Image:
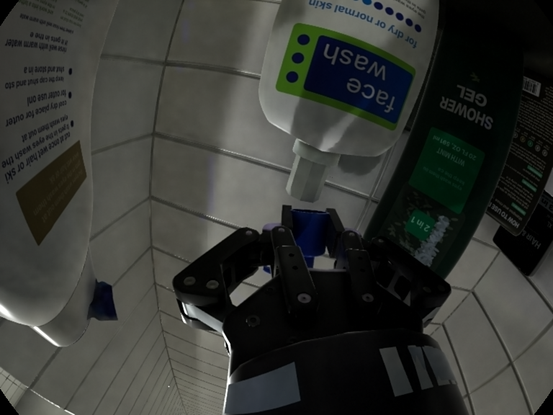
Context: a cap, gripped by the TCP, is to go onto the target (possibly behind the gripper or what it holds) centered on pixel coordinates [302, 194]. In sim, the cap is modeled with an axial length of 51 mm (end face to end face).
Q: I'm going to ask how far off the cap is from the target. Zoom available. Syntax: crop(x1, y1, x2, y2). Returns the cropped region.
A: crop(270, 150, 380, 260)
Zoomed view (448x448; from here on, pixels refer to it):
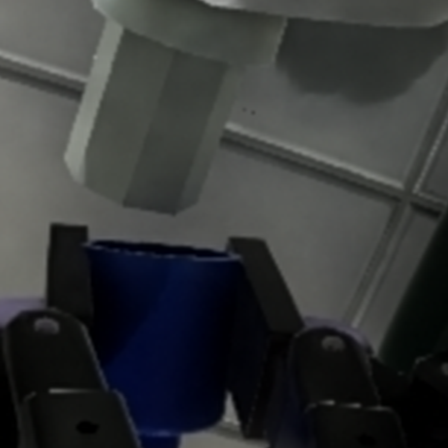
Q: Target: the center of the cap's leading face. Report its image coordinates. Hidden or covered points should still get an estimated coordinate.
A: (161,248)
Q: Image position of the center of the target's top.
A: (130,180)
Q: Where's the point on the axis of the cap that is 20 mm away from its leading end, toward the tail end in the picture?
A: (151,356)
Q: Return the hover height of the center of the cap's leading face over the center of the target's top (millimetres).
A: 10
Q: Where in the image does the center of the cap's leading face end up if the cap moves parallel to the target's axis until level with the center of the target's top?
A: (178,201)
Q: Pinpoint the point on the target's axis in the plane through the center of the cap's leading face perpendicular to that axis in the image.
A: (114,227)
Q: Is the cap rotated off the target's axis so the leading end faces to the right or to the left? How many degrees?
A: 15° left
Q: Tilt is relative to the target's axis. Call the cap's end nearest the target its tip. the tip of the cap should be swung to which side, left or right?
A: right
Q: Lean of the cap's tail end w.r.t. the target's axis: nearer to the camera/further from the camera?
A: nearer
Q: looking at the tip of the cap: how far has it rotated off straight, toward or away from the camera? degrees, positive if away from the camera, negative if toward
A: +20°
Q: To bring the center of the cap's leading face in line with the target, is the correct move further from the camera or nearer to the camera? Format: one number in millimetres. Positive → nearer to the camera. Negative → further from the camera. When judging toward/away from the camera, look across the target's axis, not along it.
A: -2
